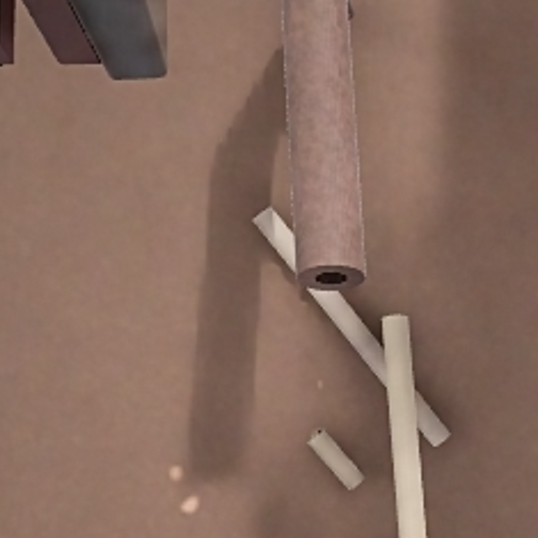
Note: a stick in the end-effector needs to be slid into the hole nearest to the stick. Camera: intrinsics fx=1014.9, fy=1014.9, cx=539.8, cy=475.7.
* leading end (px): [395, 318]
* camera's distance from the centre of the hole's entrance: 17.0 cm
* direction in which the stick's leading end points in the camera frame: [-0.09, -0.99, 0.11]
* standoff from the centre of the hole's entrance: 6 mm
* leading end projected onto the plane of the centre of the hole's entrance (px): [392, 283]
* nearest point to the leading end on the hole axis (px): [333, 314]

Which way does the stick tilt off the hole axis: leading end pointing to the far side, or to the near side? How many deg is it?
near side, 4.2 degrees

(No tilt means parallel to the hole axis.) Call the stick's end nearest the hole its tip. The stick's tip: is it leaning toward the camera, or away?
toward

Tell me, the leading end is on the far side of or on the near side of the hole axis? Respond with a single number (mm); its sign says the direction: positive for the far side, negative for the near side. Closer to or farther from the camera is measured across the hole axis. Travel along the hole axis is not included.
3

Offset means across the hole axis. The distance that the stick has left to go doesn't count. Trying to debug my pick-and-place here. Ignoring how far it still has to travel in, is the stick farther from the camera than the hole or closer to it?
Farther

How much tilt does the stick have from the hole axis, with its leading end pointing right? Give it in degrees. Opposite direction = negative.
-0.6

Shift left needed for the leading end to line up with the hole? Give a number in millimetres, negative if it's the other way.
10
